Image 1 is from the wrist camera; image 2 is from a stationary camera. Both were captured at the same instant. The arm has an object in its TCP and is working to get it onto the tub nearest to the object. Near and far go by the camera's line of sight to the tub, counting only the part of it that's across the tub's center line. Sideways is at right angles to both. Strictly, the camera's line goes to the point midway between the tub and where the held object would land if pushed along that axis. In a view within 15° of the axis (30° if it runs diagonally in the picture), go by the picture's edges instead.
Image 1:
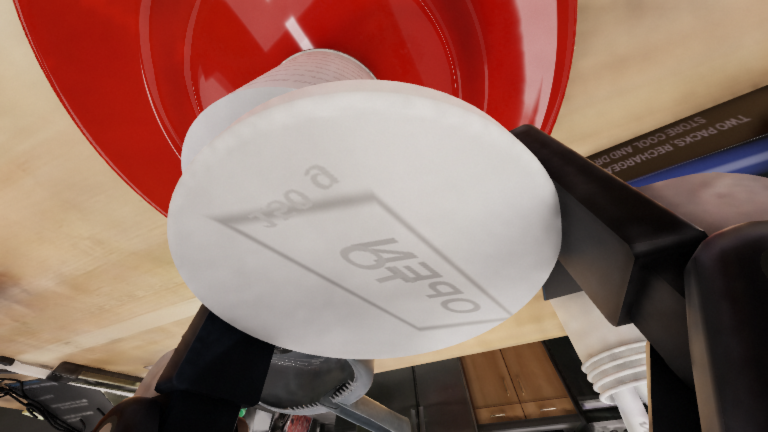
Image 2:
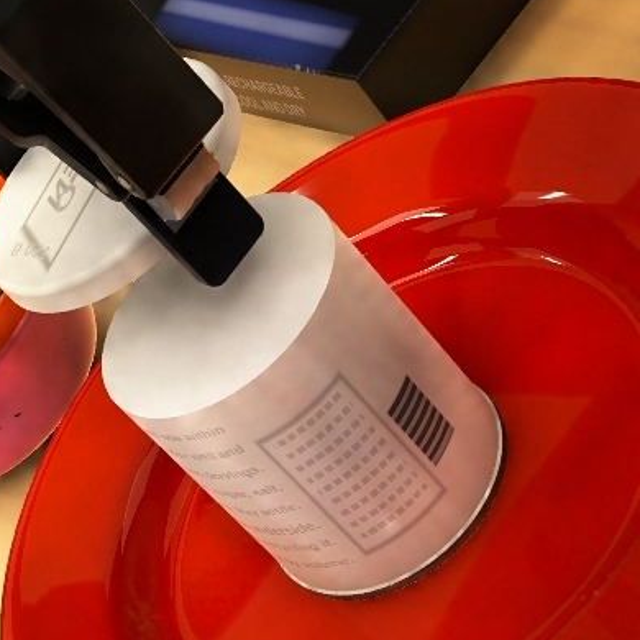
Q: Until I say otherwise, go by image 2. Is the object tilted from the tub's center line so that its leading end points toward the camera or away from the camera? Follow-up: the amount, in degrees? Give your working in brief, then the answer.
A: Leading end at [118, 192]
10 mm back along its center line: [94, 168]
If it were straight, that would be at [94, 168]
The difference has a component of 0.2 px toward the camera
At about 1.8 px/mm, that's 0.2 / 1.8 = 0.1 mm
Its back end leans asin(0.1 / 10) = 1° that way, so its leading end points away from the camera
Final answer: away, 1°

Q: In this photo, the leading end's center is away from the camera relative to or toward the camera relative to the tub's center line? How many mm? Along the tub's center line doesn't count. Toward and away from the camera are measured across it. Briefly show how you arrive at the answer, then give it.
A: Image 2: leading end at [118, 192], tub at [213, 301]
Image 1: leading end at [371, 259], tub at [302, 203]
Let g be the gap along the axis, d the offset away from image 2's camera, and s the offset to the right in image 2
s ≈ 1.6 mm
In image 2 it looks 38.1 mm out along the axis: 0.84 g + 0.55 d = 38.1
In image 1 it looks 7.6 mm out along the axis: 0.63 g - 0.49 d + 0.6 s = 7.6
Solving: g = 29.4 mm, d = 24.3 mm
Final answer: away, 24.3 mm

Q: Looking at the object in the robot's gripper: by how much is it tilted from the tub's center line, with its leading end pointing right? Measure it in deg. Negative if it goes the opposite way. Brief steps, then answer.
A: Leading end at [118, 192]
10 mm back along its center line: [94, 168]
If it were straight, that would be at [94, 168]
The difference has a component of 0.6 px left
At about 3.86 px/mm, that's 0.6 / 3.86 = 0.2 mm
Its back end leans asin(0.2 / 10) = 1° that way, so its leading end points right
Final answer: +1

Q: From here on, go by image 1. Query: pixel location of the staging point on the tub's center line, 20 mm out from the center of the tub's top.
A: [287, 245]

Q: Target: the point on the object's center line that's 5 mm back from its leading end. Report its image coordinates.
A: [371, 275]

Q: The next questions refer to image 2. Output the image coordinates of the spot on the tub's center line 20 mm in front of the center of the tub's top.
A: [168, 254]

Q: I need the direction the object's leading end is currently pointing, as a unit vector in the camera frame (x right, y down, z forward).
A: [0.64, 0.58, 0.50]

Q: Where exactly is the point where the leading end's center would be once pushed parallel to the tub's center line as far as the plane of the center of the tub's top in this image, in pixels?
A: [183, 261]

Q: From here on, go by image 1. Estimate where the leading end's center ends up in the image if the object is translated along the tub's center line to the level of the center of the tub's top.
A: [371, 192]
